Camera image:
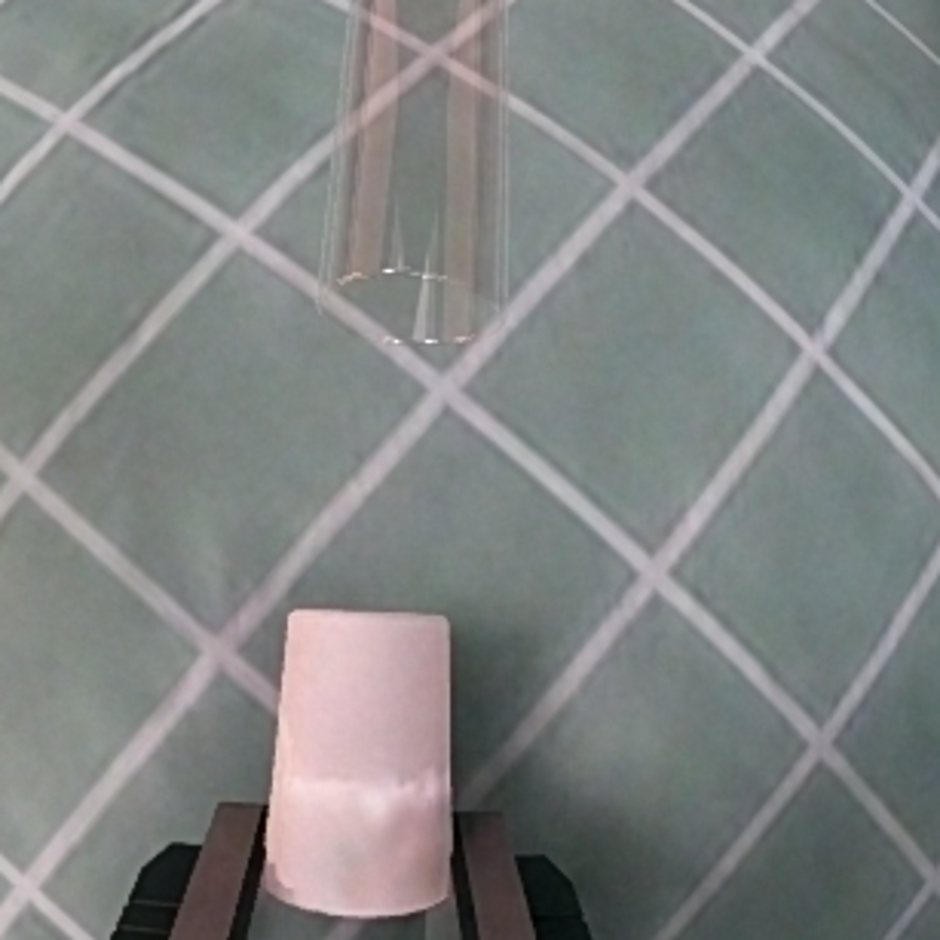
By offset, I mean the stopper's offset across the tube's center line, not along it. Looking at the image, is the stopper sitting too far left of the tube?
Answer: Yes
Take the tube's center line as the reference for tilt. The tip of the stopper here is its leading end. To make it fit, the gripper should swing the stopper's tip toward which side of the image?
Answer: Right
